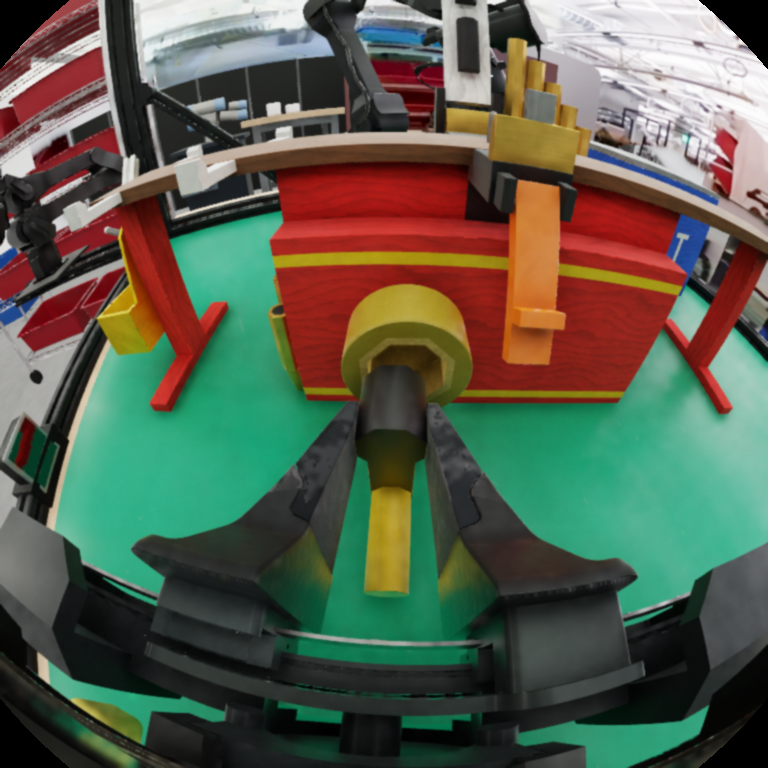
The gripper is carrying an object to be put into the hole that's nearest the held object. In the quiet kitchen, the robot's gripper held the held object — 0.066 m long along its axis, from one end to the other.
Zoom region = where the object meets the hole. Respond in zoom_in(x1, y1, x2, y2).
zoom_in(250, 320, 570, 640)
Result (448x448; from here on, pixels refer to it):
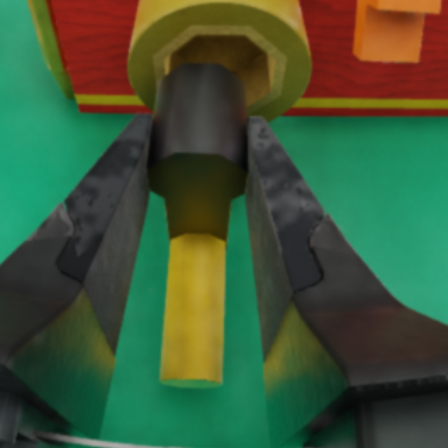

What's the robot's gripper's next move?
Shift the object 4.5 mm right and 3.8 mm to the near side. Then push it straight in.
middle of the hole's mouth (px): (219, 76)
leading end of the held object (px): (201, 93)
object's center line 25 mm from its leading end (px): (197, 175)
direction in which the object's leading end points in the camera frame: [0.05, -0.72, 0.69]
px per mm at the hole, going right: 3.9
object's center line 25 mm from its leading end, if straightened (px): (199, 175)
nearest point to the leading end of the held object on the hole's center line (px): (219, 83)
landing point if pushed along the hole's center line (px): (201, 86)
